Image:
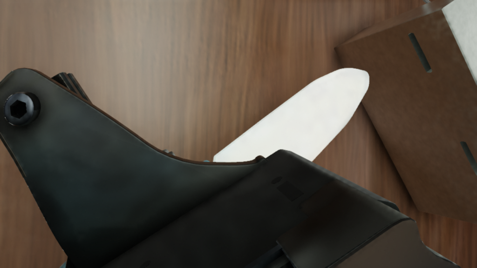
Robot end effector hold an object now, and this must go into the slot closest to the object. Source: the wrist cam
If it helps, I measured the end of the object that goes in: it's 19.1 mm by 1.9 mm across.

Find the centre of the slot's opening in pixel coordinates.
(420, 53)
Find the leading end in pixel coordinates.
(367, 74)
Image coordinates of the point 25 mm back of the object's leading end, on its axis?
(329, 102)
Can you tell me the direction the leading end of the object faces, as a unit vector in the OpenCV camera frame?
[0.75, -0.53, 0.39]
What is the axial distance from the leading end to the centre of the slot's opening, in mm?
34.0 mm
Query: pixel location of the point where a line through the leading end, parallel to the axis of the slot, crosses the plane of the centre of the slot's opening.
(420, 37)
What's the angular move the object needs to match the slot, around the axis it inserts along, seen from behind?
3 degrees clockwise
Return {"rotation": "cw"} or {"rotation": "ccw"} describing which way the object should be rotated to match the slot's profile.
{"rotation": "cw"}
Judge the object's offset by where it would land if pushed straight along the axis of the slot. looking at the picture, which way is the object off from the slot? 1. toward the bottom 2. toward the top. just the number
2
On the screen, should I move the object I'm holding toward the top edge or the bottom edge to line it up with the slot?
bottom
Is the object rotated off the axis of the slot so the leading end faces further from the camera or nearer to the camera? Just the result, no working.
Further
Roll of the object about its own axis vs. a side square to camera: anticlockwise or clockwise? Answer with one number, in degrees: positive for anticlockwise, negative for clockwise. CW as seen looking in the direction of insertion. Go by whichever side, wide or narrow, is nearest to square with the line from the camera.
-13
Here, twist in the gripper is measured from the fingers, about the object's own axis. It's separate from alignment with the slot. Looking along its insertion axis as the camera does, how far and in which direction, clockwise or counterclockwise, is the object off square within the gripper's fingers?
It's 4° counterclockwise off square in the fingers.
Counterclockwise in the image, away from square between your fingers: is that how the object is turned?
Yes
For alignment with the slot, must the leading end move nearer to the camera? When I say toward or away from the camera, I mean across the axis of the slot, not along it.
No
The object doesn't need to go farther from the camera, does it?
Yes, it does.
